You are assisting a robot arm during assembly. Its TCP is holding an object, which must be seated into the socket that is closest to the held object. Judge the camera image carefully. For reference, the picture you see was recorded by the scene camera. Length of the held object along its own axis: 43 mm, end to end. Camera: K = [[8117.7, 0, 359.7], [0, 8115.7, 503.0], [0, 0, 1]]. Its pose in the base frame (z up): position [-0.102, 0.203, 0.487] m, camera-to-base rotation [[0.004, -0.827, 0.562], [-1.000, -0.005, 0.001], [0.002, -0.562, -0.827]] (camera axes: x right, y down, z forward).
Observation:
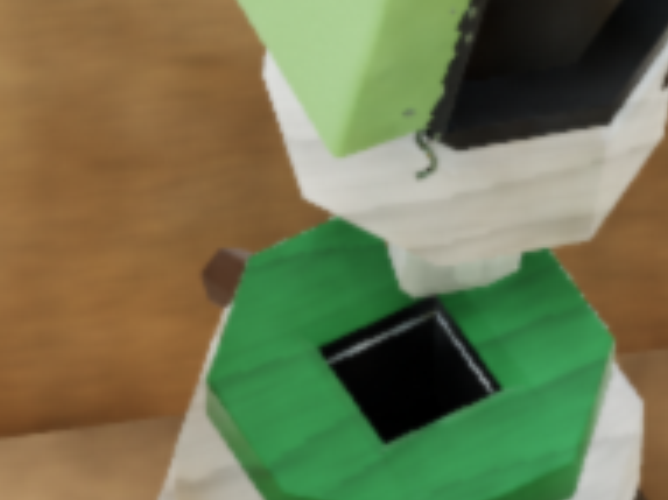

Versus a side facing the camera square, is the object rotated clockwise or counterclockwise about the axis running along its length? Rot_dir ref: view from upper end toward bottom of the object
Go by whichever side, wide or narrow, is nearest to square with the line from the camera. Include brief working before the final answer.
Across its bottom, its midline runs from [391, 268] to [488, 251]
Square to the camera, that would run from [389, 252] to [490, 267]
So it's rolled about 23° counterclockwise
So: counterclockwise

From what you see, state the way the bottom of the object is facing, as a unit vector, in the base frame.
[0.00, 0.08, -1.00]

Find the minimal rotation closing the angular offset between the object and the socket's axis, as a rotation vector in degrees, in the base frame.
[-4, 0, 0]

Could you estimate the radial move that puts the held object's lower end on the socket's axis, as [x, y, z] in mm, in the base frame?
[-7.3, 2.0, 0.0]

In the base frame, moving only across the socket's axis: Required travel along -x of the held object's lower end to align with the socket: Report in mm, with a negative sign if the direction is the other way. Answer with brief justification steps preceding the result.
Move right ≈ -1.9 mm, along [-0.01, -1.00, 0.00]
Move farther from the camera ≈ -7.4 mm, along [1.00, -0.01, 0.00]
x: -1.9 × -0.01 + -7.4 × 1.0 = -7.4 mm
So: 7.4

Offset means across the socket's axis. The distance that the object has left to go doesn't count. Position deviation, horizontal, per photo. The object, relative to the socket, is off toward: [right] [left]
Right

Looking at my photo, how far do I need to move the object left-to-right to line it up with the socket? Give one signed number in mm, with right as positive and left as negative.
-1.9 mm

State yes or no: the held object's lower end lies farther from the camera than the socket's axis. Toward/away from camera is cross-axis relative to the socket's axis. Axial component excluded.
yes

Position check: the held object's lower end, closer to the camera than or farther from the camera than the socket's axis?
farther

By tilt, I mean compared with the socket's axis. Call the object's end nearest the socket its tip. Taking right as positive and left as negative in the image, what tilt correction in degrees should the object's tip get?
4°

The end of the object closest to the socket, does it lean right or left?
It leans left.

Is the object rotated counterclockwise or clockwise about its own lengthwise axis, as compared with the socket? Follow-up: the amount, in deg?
clockwise, 14°

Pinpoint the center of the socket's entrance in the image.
[410, 357]

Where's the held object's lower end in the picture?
[440, 259]

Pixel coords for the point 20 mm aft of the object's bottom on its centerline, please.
[467, 77]

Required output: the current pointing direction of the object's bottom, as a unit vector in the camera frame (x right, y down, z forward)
[-0.08, 0.56, 0.83]

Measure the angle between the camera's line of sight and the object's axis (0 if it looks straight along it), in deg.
36°

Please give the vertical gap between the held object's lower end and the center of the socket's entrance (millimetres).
0.7 mm

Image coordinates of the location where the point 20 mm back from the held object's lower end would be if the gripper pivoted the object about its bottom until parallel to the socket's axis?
[443, 76]

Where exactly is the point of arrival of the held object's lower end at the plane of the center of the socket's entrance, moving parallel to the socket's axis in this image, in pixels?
[440, 266]

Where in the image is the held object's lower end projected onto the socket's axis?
[410, 350]
